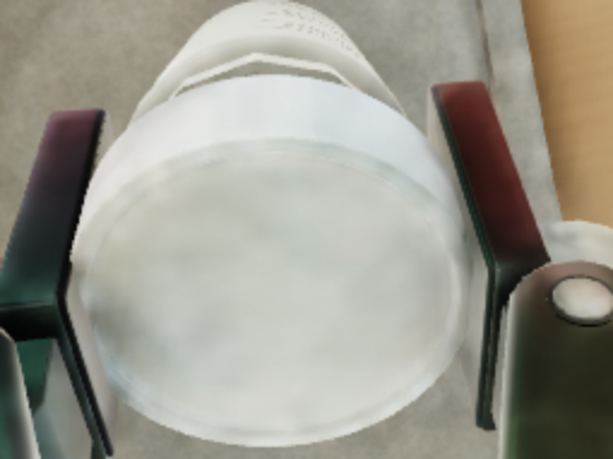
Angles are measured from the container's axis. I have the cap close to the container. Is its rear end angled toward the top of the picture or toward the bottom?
Bottom
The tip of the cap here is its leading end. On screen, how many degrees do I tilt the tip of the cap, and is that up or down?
22°, down
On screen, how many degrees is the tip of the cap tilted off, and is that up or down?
22°, up
